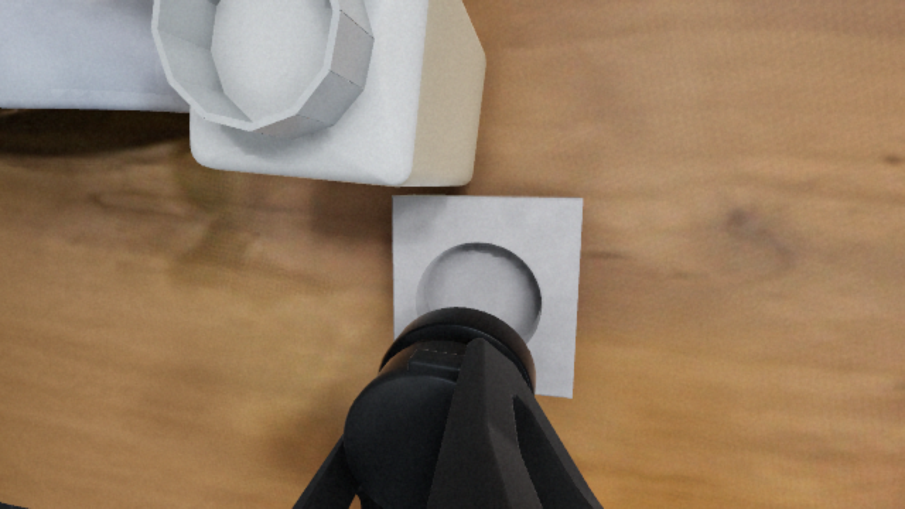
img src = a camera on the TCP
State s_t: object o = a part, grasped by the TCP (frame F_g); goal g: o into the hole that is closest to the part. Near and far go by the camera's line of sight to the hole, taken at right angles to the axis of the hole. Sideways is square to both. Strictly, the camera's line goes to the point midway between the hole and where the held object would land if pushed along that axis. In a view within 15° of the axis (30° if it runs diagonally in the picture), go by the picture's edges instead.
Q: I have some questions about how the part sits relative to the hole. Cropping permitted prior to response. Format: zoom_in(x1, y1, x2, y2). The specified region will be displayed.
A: zoom_in(310, 120, 680, 490)
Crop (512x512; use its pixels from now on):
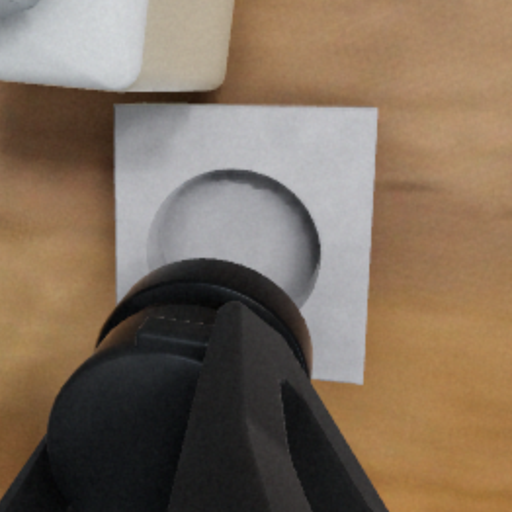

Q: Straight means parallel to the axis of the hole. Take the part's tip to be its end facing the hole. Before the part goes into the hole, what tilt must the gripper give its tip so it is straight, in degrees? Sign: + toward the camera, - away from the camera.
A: -6°

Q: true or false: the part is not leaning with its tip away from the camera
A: true

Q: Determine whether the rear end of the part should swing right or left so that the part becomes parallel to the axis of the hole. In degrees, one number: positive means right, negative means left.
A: -4

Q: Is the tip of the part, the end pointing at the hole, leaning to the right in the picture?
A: No

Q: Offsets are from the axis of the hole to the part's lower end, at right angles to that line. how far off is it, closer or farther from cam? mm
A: farther, 12.3 mm

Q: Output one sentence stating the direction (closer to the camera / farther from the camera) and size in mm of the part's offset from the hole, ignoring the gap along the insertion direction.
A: The part is 12.3 mm farther from the camera.

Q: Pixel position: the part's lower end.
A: x=209, y=351

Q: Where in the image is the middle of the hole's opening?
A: x=231, y=254

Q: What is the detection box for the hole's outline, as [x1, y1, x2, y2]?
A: [146, 168, 321, 337]

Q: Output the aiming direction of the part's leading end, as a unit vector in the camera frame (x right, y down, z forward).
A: [0.19, -0.26, 0.95]

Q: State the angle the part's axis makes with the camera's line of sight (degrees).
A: 32°

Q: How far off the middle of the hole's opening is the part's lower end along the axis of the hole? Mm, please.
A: 29.5 mm

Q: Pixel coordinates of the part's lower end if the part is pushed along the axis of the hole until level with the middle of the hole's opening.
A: x=230, y=304

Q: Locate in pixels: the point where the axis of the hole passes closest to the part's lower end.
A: x=209, y=290

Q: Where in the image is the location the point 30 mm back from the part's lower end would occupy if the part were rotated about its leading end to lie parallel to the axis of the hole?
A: x=175, y=425
